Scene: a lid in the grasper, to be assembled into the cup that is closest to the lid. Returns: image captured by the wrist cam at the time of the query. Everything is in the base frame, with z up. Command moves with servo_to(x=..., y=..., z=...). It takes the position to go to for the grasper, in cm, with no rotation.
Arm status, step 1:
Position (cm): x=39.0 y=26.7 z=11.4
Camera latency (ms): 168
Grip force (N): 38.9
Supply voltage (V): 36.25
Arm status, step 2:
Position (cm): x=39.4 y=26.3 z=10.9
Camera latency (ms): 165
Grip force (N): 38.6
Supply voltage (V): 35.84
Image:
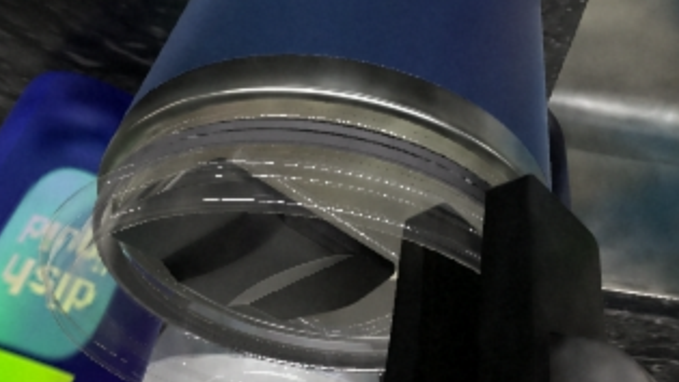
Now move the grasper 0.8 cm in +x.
servo_to(x=40.2, y=26.3, z=10.9)

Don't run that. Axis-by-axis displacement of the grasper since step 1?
x=0.4 y=-0.4 z=-0.5

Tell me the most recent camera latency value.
165 ms
